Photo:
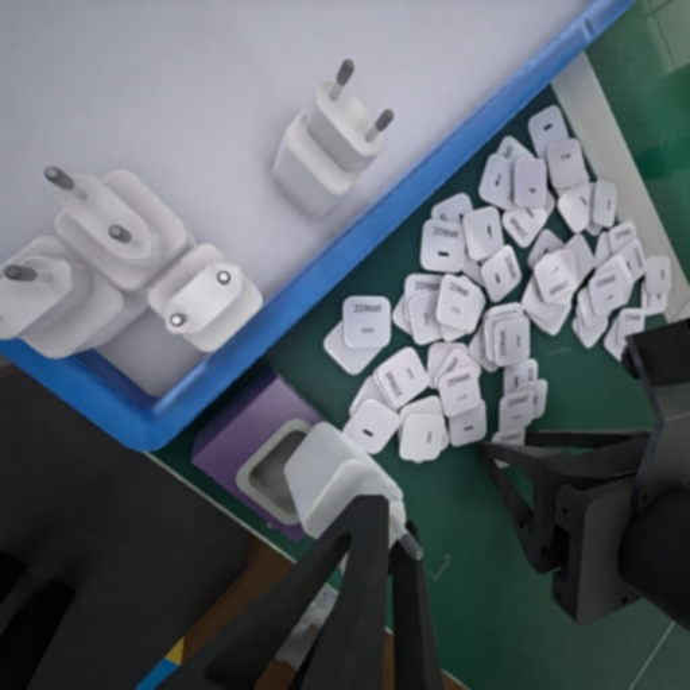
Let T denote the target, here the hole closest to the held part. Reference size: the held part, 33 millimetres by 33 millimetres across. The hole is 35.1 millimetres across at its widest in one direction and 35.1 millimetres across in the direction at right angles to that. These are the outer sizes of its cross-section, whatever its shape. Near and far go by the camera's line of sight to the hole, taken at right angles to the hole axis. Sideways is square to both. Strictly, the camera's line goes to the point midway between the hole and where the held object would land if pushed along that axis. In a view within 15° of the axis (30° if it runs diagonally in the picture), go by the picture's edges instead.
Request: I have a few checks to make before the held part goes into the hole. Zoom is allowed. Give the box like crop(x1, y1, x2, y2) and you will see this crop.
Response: crop(220, 380, 470, 630)
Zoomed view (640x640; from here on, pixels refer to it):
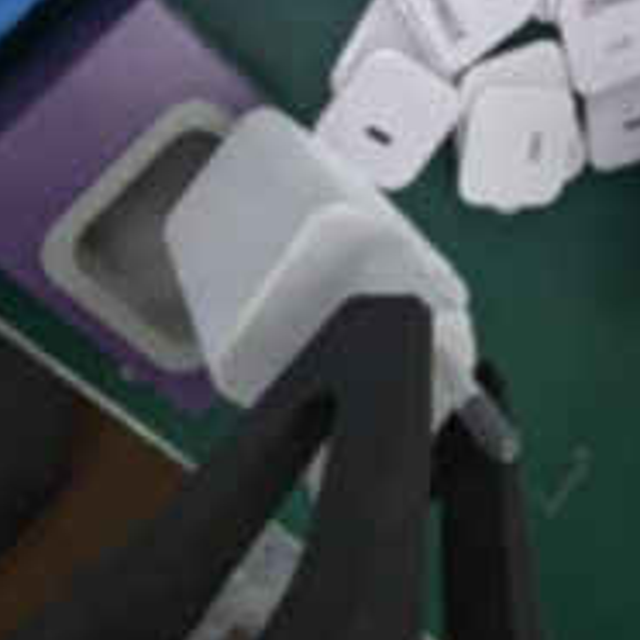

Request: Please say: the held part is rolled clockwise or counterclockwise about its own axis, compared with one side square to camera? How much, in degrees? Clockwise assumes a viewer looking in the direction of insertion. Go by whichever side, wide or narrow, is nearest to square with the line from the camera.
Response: counterclockwise, 22°

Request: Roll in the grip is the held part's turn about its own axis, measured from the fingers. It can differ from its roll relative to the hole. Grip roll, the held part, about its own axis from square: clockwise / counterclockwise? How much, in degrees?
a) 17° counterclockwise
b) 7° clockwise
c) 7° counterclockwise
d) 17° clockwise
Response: c

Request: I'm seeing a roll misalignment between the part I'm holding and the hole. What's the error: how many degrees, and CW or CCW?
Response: 8° CCW

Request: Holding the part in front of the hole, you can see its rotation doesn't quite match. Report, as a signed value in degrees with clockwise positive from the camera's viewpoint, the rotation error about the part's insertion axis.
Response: -8 degrees

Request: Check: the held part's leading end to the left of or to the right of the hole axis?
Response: right

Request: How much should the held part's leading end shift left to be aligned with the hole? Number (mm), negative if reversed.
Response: 16
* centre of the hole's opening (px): (190, 237)
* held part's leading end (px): (268, 207)
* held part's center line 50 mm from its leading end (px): (362, 360)
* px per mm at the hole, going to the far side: 4.6
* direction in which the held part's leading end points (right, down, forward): [-0.33, -0.12, 0.94]
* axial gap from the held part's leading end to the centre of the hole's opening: 2 mm
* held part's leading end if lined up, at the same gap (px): (192, 242)
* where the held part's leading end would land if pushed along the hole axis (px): (265, 203)
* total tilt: 0°
